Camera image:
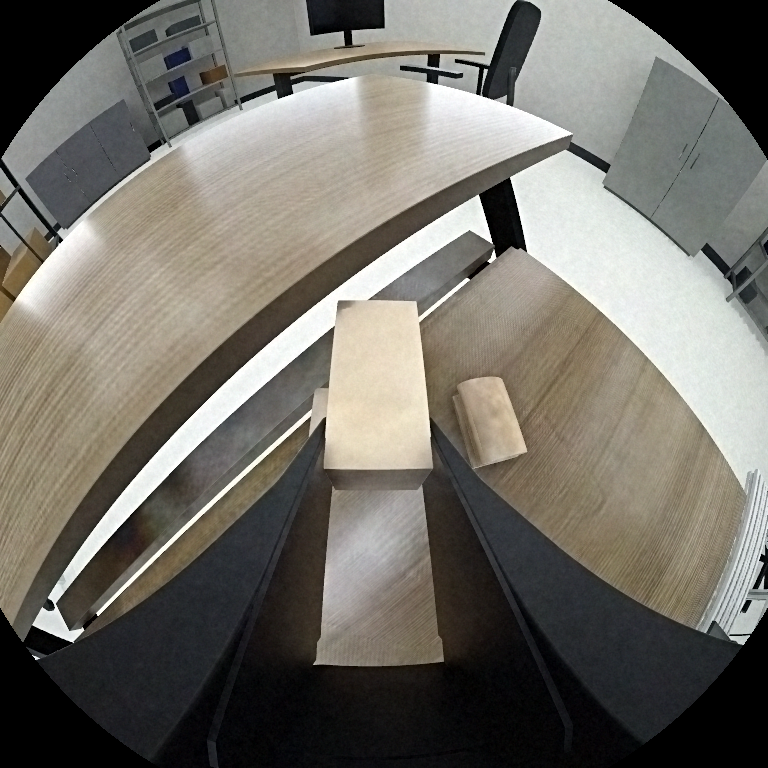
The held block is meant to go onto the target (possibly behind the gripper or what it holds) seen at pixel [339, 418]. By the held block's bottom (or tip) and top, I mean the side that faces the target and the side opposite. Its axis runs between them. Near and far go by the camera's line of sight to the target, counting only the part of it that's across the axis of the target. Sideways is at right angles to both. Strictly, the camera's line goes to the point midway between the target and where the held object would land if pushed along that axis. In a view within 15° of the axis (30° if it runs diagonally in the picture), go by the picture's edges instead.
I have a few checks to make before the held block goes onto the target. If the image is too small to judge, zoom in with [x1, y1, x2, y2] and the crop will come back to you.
[280, 300, 520, 540]
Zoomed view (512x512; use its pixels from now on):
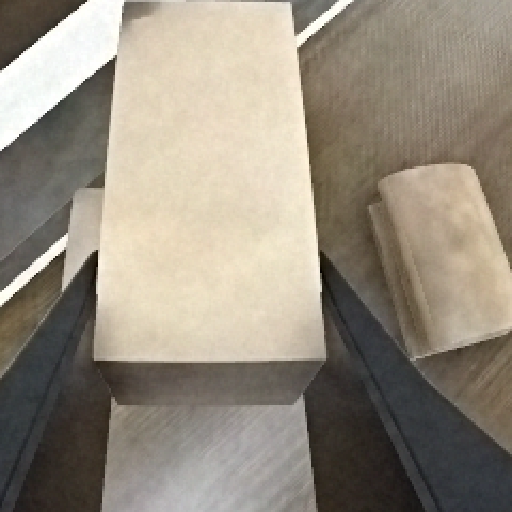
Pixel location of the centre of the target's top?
(127, 253)
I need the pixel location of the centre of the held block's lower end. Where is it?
(204, 238)
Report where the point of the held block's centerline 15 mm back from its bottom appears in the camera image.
(206, 197)
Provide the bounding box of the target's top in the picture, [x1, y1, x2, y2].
[57, 185, 197, 326]
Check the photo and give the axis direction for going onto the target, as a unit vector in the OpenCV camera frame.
[0.02, 0.38, 0.92]
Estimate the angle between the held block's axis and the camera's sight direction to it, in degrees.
26
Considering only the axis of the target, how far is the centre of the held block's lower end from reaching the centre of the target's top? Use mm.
22.3 mm
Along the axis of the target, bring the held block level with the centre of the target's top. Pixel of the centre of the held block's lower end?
(209, 268)
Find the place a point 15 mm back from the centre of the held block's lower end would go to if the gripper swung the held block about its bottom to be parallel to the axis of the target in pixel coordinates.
(200, 210)
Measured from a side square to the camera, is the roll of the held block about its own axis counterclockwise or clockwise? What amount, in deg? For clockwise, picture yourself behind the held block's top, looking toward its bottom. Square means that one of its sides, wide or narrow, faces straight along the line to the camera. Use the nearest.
2° counterclockwise
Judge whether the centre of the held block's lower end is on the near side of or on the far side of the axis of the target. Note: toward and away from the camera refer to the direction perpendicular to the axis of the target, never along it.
near side
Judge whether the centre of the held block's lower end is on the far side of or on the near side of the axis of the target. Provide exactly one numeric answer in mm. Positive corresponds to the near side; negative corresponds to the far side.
9.5
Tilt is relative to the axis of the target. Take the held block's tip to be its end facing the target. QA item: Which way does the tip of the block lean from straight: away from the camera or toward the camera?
The tip leans 7° toward the camera.
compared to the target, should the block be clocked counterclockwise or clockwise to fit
clockwise
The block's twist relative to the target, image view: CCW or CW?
CCW
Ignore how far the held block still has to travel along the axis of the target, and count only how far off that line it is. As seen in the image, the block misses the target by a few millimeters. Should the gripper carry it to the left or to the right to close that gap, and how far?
To the left, 15.3 mm
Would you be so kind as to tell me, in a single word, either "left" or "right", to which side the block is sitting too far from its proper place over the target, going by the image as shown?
right
